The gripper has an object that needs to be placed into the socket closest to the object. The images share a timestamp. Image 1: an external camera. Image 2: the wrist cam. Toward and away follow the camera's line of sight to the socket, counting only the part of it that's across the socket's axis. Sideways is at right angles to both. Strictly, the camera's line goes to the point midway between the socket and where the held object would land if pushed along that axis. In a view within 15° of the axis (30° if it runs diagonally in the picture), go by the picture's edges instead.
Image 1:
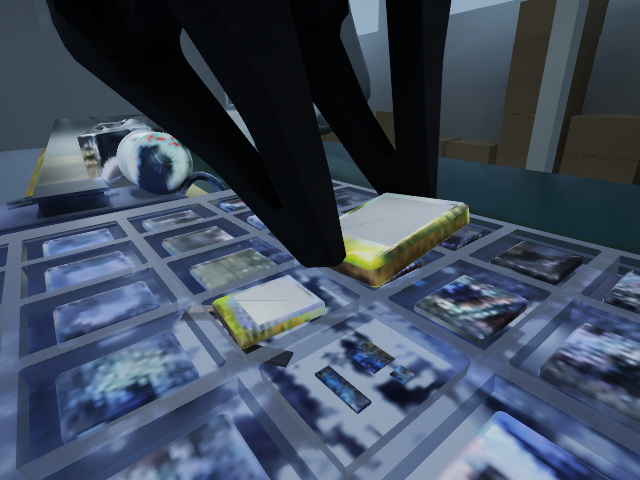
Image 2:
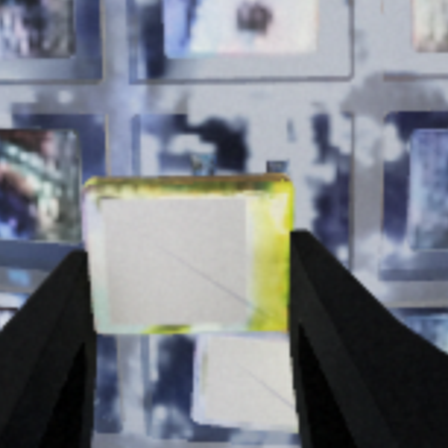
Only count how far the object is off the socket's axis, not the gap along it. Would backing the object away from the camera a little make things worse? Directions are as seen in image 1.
Yes
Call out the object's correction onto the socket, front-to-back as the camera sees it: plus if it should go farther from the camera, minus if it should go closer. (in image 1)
-3 mm
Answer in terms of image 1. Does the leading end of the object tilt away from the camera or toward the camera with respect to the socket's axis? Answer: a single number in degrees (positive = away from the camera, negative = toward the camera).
3
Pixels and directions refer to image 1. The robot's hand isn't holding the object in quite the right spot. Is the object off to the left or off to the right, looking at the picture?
It's off to the right.
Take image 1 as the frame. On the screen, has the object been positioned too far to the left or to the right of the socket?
It has been positioned too far to the right.
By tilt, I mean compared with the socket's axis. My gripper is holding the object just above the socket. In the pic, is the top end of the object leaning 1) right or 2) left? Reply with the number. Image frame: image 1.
2
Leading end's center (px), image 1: [383, 241]
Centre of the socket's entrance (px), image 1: [364, 363]
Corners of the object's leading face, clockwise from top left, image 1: [299, 258], [388, 208], [473, 223], [376, 291]
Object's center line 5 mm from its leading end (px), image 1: [380, 222]
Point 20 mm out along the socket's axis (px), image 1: [365, 300]
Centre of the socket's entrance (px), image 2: [242, 200]
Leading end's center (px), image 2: [189, 250]
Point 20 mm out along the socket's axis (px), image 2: [230, 229]
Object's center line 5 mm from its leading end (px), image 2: [189, 263]
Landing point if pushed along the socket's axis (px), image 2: [218, 195]
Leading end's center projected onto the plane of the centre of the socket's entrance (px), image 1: [379, 357]
